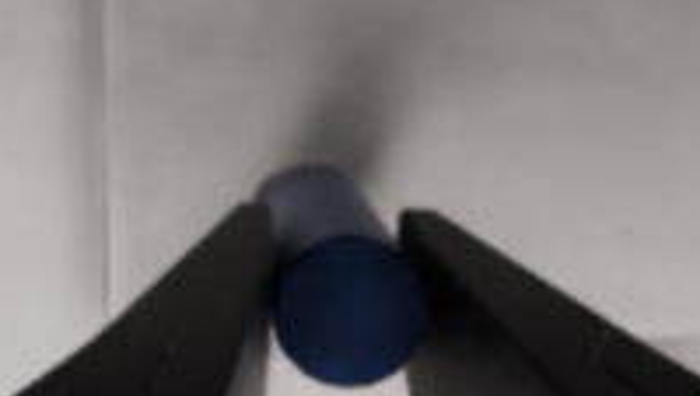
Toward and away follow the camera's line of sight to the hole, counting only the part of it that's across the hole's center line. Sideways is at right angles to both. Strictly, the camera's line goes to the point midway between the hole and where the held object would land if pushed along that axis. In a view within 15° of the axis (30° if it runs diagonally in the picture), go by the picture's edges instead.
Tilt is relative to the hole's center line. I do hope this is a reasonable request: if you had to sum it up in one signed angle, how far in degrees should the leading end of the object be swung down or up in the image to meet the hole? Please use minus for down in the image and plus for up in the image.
-10°
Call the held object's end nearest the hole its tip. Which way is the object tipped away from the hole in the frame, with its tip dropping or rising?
rising
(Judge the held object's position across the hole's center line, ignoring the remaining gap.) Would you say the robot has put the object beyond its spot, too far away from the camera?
Yes
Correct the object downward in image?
Yes
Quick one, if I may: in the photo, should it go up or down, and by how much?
Down, 1.1 mm
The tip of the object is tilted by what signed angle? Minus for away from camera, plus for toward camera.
-10°
